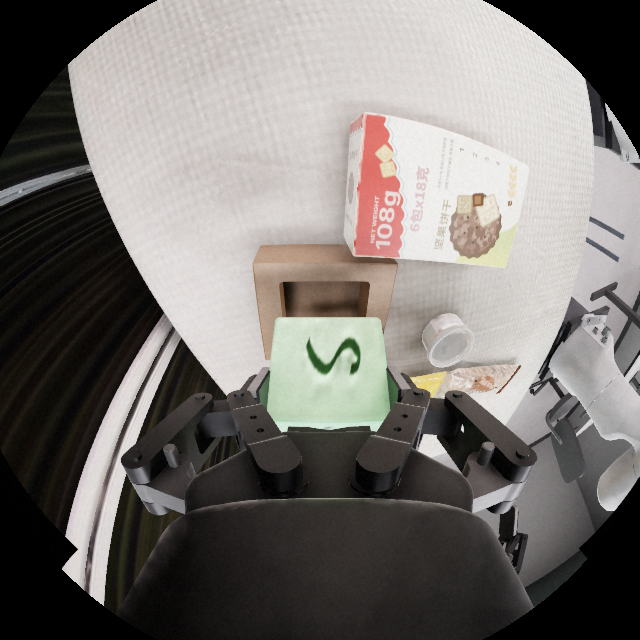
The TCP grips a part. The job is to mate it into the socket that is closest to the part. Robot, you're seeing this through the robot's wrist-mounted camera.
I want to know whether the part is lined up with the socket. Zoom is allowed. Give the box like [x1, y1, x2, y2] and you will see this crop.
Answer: [190, 260, 430, 500]
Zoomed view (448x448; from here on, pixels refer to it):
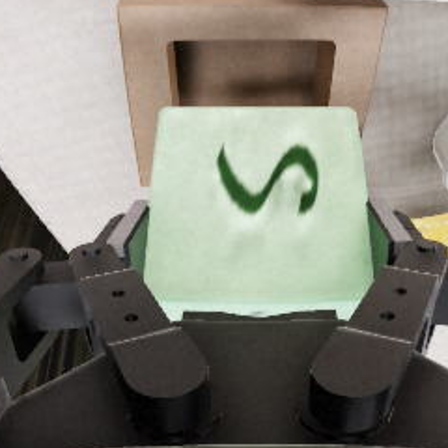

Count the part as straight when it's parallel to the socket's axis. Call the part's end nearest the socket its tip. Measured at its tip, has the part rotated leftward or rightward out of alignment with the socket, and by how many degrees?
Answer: Rightward, 6.5°

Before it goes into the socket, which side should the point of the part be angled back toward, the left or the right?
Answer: It should be angled back toward the left.

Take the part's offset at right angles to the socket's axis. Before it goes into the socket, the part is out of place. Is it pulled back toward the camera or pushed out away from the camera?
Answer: Pushed out

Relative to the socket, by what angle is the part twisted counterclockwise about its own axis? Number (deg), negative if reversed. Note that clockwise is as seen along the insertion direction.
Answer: 2.8

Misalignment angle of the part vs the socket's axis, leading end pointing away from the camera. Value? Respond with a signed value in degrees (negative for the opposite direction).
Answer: -19.0

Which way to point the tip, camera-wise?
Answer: Away from the camera.

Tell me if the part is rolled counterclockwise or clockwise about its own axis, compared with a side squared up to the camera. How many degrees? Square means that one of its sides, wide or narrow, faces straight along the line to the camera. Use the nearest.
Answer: clockwise, 1.4 degrees

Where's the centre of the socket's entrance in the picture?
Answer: (251, 108)

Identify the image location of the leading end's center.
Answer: (258, 151)

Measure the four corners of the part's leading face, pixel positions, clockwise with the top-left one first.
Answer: (159, 104), (360, 104), (331, 185), (182, 185)

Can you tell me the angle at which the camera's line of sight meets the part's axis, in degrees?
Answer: 61.0 degrees

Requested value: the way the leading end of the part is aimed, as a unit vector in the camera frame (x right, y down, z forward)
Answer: [0.01, -0.83, 0.56]

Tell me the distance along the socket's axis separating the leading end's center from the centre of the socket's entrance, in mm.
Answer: 26.7 mm

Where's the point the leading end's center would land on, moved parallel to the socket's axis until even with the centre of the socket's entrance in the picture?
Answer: (253, 113)

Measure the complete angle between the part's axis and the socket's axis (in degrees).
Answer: 20.1 degrees

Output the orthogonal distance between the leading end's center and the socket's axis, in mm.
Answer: 3.2 mm
